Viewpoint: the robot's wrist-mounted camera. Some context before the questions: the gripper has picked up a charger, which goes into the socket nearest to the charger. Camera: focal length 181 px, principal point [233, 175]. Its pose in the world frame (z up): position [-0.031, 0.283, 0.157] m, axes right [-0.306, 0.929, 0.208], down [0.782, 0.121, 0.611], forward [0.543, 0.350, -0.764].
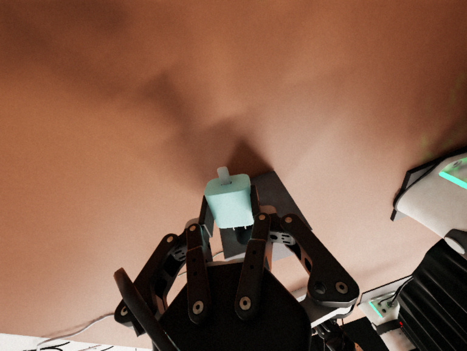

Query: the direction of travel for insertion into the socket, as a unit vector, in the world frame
[0.85, 0.53, 0.00]

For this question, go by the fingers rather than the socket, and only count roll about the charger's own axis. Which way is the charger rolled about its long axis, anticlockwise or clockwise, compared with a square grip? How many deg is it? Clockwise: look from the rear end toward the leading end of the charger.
clockwise, 3°

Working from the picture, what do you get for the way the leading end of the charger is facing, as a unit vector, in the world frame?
[0.85, 0.49, 0.21]

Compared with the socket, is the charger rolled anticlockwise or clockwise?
clockwise

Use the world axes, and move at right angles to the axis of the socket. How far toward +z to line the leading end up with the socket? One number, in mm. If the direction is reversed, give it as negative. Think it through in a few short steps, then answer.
Move to the right ≈ 15.3 mm, along [-0.53, 0.85, -0.02]
Move further from the camera ≈ 5.0 mm, along [0.01, -0.02, -1.00]
z: 15.3 × -0.02 + 5.0 × -1.0 = -5.3 mm
=> -5.3

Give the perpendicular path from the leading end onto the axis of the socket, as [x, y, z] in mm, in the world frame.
[-8.1, 12.8, -5.3]

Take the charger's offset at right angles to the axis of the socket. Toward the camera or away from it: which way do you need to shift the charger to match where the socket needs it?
Away

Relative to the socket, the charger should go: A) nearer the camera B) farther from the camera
B

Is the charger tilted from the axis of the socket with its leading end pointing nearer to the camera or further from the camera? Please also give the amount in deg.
nearer, 12°

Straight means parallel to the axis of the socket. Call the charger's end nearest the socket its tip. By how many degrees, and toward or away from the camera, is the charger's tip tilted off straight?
12 degrees, toward the camera.

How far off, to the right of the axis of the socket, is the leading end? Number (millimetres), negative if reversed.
-15.3

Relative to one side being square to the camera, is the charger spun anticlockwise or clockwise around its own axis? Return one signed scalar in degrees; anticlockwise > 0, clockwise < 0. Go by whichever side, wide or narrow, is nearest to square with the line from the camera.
-16

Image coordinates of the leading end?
[240, 227]

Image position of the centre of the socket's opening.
[254, 227]

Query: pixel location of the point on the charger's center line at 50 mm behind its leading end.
[228, 190]

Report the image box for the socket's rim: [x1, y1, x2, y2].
[234, 212, 275, 244]

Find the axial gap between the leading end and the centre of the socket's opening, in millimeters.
17.0 mm

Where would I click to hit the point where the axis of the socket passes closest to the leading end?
[251, 219]

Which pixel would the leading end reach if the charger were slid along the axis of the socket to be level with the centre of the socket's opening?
[243, 235]
